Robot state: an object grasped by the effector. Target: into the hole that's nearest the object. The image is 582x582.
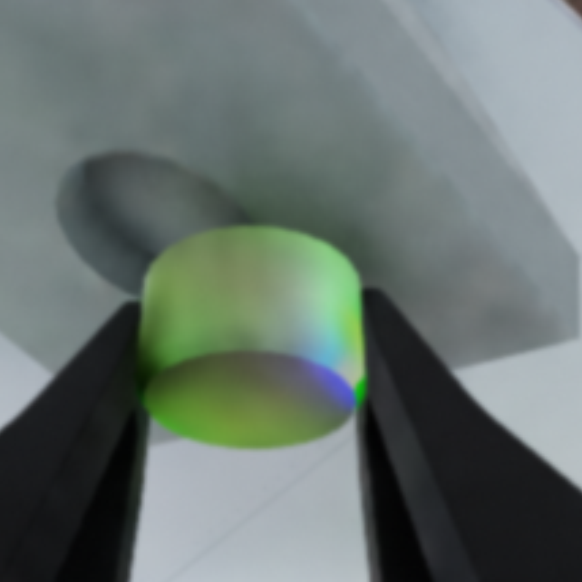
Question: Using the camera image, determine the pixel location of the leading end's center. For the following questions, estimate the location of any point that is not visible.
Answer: (252, 293)
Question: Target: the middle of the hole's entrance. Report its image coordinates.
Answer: (157, 237)
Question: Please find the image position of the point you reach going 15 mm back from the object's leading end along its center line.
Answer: (250, 390)
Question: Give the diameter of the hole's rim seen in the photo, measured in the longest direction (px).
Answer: 223 px
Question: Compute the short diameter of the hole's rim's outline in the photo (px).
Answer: 141 px
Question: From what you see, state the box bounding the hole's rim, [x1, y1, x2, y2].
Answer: [54, 150, 263, 311]
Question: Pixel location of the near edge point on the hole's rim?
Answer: (184, 164)
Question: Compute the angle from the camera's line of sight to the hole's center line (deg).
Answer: 51°
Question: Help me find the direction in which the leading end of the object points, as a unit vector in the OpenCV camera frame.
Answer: [0.02, -0.76, 0.65]
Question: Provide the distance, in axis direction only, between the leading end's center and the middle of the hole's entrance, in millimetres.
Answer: 10 mm
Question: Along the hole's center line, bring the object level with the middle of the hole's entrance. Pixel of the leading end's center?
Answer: (270, 246)
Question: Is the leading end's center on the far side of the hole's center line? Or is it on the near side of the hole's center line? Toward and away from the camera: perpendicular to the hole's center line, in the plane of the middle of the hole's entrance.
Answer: near side
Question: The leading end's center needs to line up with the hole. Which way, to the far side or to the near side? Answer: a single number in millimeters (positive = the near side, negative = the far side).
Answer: -9
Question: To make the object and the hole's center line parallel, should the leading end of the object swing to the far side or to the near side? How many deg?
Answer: far side, 1°
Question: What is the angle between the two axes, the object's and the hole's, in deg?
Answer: 16°
